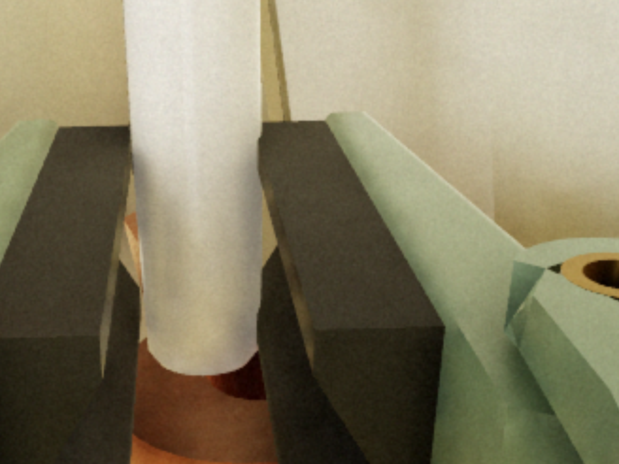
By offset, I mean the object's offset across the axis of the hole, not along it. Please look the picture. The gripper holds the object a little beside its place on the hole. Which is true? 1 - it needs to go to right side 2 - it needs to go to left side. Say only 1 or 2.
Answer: 1
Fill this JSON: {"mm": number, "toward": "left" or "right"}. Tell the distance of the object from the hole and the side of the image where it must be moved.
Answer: {"mm": 8.4, "toward": "right"}
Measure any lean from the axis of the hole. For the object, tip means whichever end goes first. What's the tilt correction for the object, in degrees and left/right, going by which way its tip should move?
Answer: 10° right
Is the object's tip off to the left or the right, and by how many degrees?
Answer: The left, 10°
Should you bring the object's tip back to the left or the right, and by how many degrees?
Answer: The right, 10°
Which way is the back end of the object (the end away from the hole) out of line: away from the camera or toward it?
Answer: Away from the camera
